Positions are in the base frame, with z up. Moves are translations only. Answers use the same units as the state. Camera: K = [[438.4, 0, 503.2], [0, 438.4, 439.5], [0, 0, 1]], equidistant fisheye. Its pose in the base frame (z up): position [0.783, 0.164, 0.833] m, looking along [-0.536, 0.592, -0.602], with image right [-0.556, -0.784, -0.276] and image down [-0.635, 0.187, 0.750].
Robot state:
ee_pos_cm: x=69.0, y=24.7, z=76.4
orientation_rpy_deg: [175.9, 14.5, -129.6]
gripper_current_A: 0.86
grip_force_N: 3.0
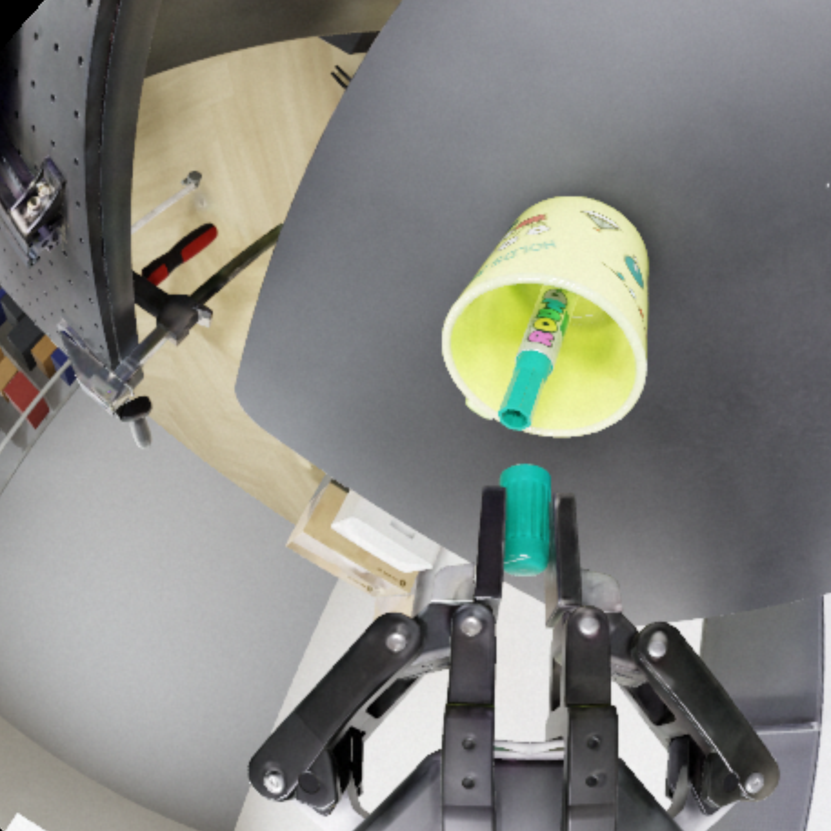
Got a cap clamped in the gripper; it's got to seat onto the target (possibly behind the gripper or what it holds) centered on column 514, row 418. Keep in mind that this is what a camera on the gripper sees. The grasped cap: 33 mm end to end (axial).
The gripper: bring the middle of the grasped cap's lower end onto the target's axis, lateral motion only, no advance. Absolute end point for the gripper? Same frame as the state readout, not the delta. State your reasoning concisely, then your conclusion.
Now at x=69.0, y=24.7, z=76.4
Move by x=0.8, y=0.7, z=0.0
x: 69.0 + 0.8 = 69.8
y: 24.7 + 0.7 = 25.4
z: 76.4 + 0.0 = 76.4
Answer: x=69.8, y=25.4, z=76.4
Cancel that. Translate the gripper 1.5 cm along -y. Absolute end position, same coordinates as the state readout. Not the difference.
x=69.0, y=23.2, z=76.4
